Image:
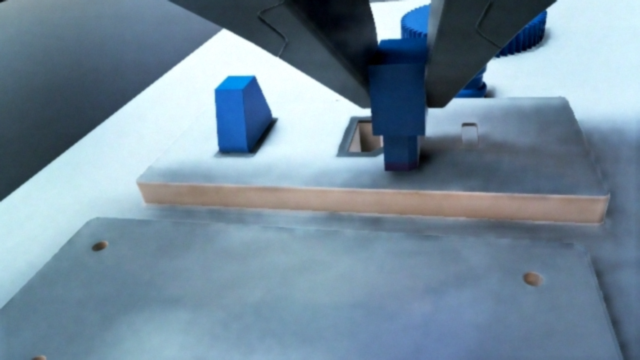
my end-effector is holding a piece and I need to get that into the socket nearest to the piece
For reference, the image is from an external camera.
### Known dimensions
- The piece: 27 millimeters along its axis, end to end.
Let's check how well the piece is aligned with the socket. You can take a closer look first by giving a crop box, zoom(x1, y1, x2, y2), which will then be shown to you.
zoom(290, 10, 530, 250)
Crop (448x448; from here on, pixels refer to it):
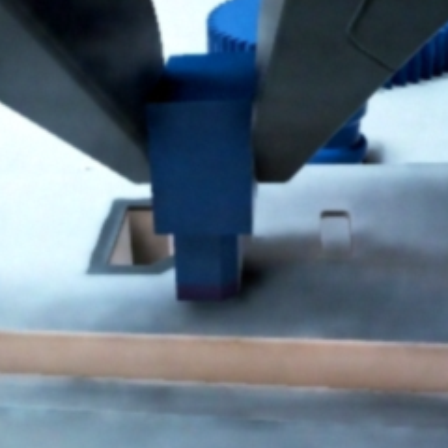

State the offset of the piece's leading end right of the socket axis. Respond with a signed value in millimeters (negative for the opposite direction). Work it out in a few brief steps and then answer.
Bottom at (212,271), socket at (149,233)
Gap along the axis ≈ 1.4 mm
Pushed straight in, it lands at (212,279)
Its miss has a component of 60.4 px right
Scale that way ≈ 7.0 px/mm
Offset = 60.4 / 7.0 = 8.6 mm
Final answer: 8.6

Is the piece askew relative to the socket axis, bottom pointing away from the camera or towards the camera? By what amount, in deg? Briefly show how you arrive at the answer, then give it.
Bottom at (212,271)
20 mm back along its center line: (208,128)
If it were straight, that would be at (208,132)
The difference has a component of 4.2 px away from the camera
At about 3.15 px/mm, that's 4.2 / 3.15 = 1.3 mm
Its back end leans asin(1.3 / 20) = 4° that way, so its bottom points towards the camera
Final answer: towards, 4°

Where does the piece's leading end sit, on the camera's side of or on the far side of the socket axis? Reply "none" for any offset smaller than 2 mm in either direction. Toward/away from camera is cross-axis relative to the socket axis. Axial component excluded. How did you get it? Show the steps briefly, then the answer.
Bottom at (212,271), socket at (149,233)
Gap along the axis ≈ 1.4 mm
Pushed straight in, it lands at (212,279)
Its miss has a component of 49.6 px towards the camera
Scale that way ≈ 3.5 px/mm
Offset = 49.6 / 3.5 = 14.2 mm
Final answer: camera's side
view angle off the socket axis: 61°
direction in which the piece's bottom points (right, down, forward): [0.12, 0.86, 0.50]
